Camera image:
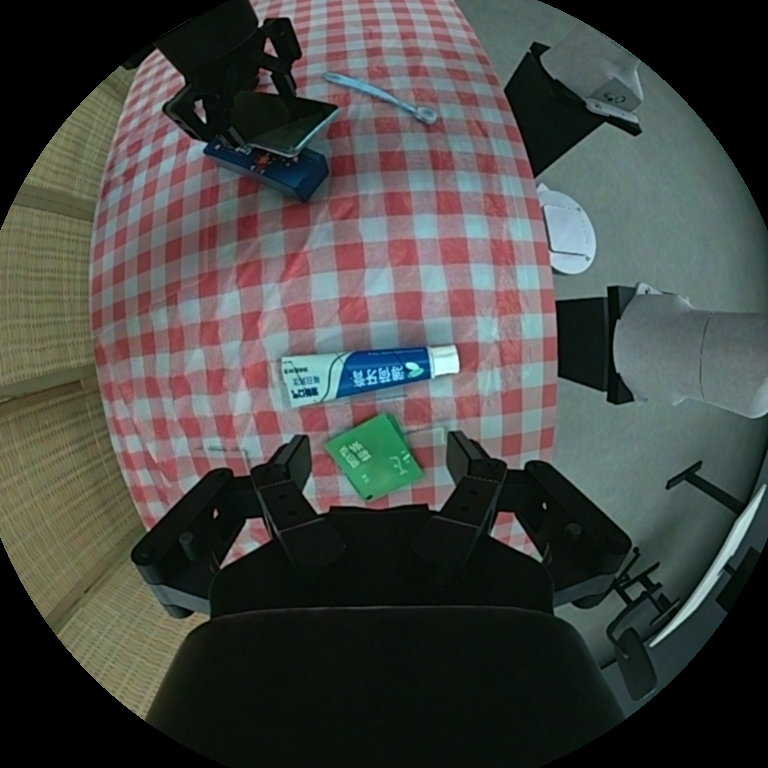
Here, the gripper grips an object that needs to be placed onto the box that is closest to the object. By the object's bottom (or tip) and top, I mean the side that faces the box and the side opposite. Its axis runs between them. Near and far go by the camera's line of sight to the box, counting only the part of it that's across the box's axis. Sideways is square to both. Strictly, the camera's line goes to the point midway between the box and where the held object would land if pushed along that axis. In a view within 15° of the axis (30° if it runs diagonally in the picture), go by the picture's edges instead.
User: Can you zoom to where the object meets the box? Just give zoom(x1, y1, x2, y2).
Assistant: zoom(150, 0, 380, 230)
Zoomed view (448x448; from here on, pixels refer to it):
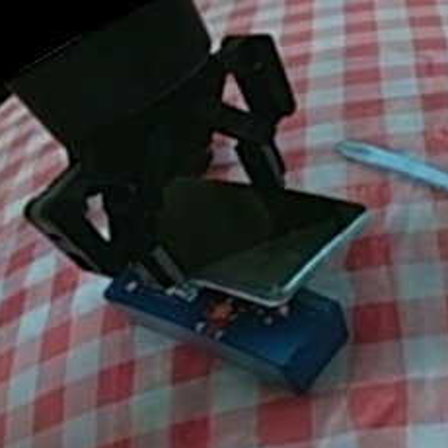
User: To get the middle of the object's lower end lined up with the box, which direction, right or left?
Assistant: left
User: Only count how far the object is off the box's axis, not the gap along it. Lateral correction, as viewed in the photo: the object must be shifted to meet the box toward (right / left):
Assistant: Left
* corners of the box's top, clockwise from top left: (146,237), (338,301), (283,367), (99,294)
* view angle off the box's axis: 43 degrees
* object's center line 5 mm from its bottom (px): (219,226)
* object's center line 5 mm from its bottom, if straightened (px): (219,226)
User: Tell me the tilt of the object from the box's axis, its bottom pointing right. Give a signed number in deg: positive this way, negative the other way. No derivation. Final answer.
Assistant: 3
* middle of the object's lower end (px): (222,231)
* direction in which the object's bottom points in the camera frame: [0.08, -0.11, 0.99]
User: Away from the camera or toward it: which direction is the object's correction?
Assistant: Toward the camera.
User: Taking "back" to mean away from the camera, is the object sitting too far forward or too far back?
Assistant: too far back
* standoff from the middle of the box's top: 25.4 mm
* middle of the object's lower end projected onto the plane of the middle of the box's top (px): (236,255)
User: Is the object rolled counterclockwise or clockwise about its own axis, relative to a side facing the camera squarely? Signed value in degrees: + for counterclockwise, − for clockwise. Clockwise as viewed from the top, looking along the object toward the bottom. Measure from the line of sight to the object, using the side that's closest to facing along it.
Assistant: 27
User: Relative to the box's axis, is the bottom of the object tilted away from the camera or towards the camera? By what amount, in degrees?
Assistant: towards, 7 degrees
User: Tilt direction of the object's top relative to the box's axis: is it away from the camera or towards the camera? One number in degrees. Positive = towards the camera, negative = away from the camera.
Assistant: -7
